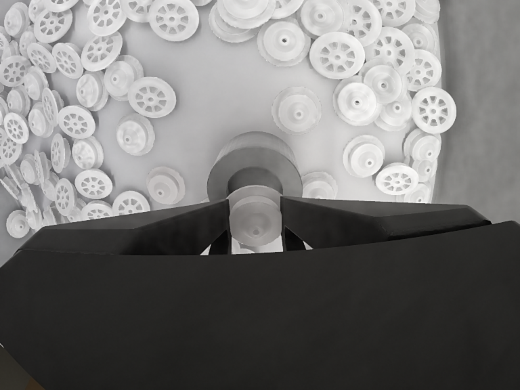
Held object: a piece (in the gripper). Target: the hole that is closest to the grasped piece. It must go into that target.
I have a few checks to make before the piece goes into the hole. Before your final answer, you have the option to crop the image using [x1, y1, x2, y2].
[190, 70, 380, 260]
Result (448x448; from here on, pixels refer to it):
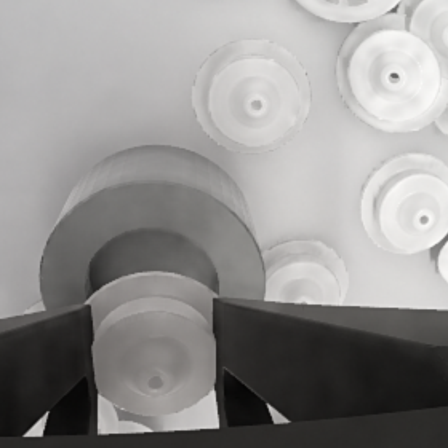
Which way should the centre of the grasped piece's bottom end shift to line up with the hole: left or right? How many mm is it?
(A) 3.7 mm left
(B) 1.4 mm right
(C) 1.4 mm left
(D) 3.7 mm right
C
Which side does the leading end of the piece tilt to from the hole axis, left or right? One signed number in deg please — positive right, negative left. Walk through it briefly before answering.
Leading end at [154, 342]
10 mm back along its center line: [155, 376]
If it were straight, that would be at [151, 377]
The difference has a component of 3.9 px right
At about 6.35 px/mm, that's 3.9 / 6.35 = 0.6 mm
Its rear end leans asin(0.6 / 10) = 3° that way, so its leading end points left
=> -3
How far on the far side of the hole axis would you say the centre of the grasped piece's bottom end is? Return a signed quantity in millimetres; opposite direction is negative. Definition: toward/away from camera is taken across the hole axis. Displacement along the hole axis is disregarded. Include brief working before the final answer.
Leading end at [154, 342], hole at [151, 290]
Gap along the axis ≈ 30.1 mm
Pushed straight in, it lands at [160, 265]
Its miss has a component of 25.6 px closer to the camera
Scale that way ≈ 4.1 px/mm
Offset = 25.6 / 4.1 = 6.2 mm
=> -6.2
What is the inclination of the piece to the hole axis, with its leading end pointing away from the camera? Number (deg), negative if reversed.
1
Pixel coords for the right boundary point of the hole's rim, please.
[218, 296]
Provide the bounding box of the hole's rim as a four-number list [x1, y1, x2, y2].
[85, 227, 219, 346]
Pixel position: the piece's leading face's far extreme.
[148, 407]
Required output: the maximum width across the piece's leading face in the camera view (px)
166 px
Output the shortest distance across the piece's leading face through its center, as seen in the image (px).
138 px
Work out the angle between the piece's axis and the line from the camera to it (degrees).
33°
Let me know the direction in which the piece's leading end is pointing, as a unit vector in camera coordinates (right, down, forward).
[-0.03, -0.48, 0.88]
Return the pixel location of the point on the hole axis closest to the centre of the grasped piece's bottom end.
[143, 371]
